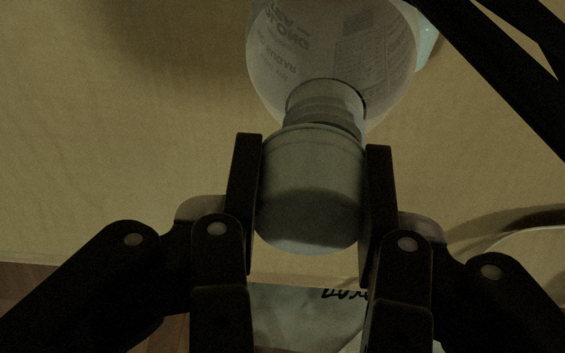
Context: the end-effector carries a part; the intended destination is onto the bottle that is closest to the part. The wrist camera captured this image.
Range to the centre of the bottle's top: 19.7 cm

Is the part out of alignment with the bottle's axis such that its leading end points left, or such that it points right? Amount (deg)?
2 degrees left
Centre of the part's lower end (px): (311, 161)
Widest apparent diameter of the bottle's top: 82 px
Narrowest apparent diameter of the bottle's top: 61 px
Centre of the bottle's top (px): (321, 152)

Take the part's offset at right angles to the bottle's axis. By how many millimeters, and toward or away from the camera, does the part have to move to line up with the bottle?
4.8 mm away from the camera.

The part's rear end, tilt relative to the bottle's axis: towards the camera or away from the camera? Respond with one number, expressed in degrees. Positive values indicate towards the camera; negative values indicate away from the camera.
-6
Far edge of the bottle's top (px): (318, 181)
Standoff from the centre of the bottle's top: 9.4 mm
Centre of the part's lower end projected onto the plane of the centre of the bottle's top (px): (313, 140)
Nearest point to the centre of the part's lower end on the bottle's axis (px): (319, 173)
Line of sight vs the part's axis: 49 degrees
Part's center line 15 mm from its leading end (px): (309, 201)
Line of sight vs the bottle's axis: 42 degrees
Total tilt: 6 degrees
